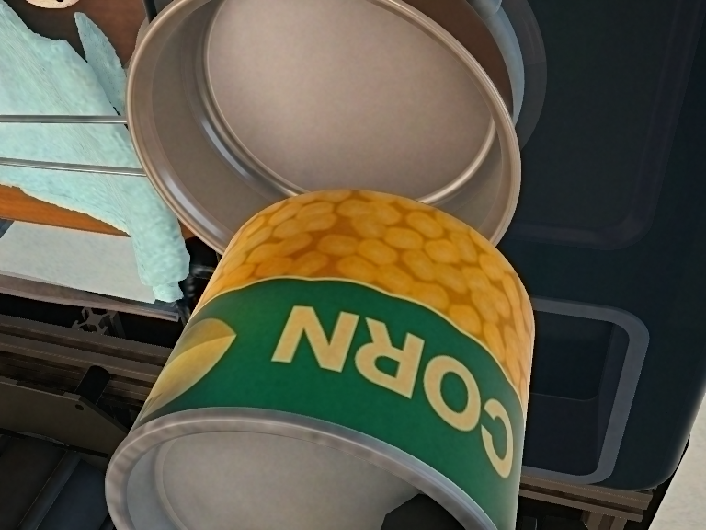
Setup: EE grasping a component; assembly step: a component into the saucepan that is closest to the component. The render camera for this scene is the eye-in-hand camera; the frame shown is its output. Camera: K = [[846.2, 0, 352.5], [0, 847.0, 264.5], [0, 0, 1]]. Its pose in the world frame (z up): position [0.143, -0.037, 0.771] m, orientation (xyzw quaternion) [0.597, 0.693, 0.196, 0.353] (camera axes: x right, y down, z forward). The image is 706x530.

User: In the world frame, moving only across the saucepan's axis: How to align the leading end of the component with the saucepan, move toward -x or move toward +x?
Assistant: -x
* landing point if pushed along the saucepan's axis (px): [412, 194]
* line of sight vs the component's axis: 46.2 degrees
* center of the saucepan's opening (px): [316, 163]
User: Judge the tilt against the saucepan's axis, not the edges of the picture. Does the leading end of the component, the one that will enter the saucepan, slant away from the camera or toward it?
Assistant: away
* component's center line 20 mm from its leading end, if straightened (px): [347, 393]
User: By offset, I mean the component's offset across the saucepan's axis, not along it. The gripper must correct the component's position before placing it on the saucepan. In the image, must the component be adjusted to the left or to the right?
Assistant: To the left
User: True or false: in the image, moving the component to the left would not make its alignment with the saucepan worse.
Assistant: True
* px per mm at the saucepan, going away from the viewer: 3.1
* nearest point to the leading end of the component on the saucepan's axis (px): [262, 280]
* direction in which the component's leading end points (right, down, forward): [0.23, -0.65, 0.73]
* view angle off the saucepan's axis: 42.3 degrees
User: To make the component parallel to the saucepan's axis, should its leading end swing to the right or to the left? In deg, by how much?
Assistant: 0.4 degrees right
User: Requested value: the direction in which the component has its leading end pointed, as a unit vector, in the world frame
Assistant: [0.07, -0.03, -1.00]
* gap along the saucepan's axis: 39.9 mm
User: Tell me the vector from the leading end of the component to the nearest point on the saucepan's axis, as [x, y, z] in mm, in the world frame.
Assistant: [-3.5, -23.9, 0.0]
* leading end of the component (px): [372, 316]
